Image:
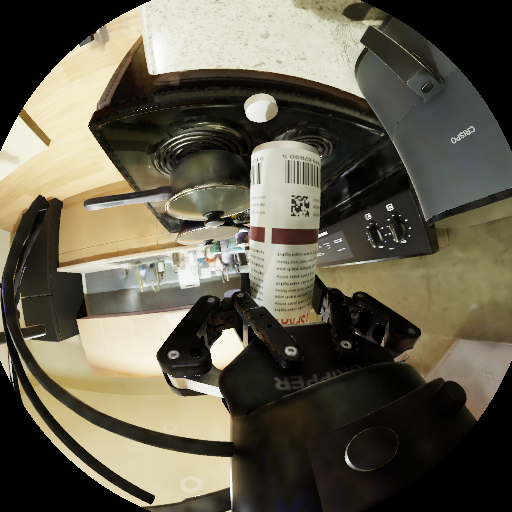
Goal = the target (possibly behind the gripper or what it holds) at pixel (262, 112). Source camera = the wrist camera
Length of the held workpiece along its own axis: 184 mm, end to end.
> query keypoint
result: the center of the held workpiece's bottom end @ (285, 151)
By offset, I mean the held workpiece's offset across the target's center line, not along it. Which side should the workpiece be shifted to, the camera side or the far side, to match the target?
The camera side, 15.2 mm.
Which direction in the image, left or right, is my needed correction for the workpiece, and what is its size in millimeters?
Left, 8.8 mm
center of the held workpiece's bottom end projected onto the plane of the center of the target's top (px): (276, 121)
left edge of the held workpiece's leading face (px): (253, 152)
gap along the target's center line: 34.8 mm
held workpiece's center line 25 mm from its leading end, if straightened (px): (293, 178)
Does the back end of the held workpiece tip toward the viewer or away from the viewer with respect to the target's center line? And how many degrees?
15 degrees away
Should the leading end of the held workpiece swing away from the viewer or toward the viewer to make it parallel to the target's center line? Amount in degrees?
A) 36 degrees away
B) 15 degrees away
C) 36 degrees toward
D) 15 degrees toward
B
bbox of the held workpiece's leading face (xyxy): [253, 140, 318, 160]
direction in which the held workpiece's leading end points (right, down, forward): [0.02, -0.97, -0.23]
